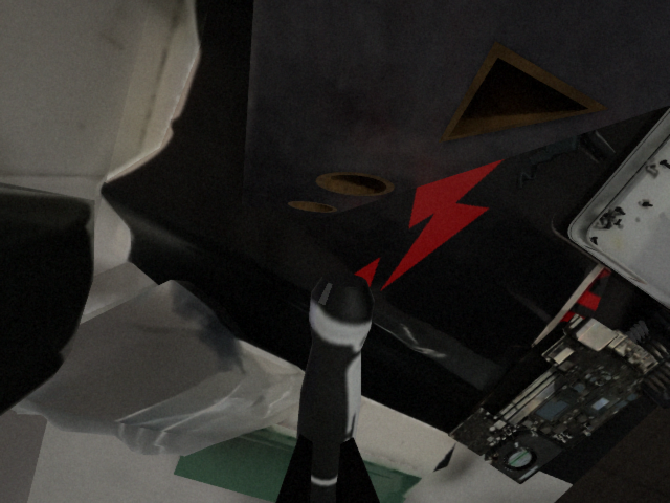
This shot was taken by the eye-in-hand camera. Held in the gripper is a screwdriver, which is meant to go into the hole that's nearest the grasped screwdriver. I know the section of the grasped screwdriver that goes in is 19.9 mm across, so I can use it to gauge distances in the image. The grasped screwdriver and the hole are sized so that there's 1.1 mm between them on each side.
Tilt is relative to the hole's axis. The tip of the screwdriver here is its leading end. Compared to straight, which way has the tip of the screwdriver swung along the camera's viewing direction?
Toward the camera

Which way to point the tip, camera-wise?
Away from the camera.

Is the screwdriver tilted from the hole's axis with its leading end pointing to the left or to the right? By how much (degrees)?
right, 0.8°

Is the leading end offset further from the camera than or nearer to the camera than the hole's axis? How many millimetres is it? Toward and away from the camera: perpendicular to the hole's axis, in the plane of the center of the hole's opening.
nearer, 9.1 mm

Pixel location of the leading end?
[344, 278]

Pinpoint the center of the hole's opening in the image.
[354, 185]

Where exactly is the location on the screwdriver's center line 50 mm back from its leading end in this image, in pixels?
[328, 414]

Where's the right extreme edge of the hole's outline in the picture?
[386, 188]

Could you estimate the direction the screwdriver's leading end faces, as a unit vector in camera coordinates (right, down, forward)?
[0.11, -0.97, -0.20]

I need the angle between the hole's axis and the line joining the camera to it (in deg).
73.9°

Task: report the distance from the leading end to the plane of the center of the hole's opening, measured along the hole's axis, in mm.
31.8 mm

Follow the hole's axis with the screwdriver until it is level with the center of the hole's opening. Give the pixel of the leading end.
[355, 177]
